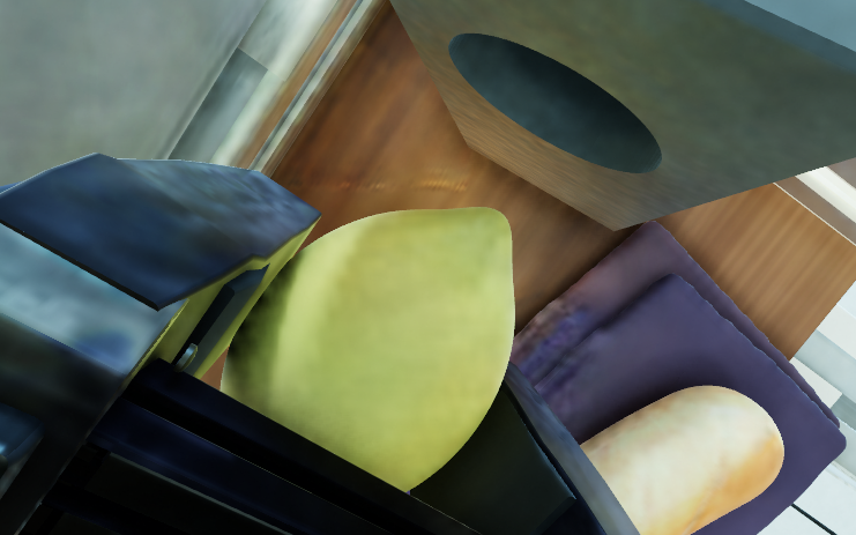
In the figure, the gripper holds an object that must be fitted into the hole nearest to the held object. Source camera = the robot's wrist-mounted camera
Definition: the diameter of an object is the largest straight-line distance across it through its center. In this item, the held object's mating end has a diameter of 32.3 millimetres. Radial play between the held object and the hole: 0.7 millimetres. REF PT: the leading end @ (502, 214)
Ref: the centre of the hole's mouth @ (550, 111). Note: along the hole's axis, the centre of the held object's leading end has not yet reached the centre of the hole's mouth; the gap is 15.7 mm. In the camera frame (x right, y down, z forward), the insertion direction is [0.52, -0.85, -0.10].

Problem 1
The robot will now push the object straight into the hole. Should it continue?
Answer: No. Tilt the object's back end 11.1 degrees to the right and 6.7 degrees nearer to the camera, pivoting on its leading end. Shift the object 2 mm to the left and 2 mm nearer to the camera. Then push it straight in.
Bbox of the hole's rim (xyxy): [448, 33, 661, 172]
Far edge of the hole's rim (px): (536, 135)
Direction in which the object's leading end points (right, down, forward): [0.66, -0.72, -0.23]
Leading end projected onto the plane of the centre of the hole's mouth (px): (559, 122)
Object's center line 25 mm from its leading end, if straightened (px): (416, 352)
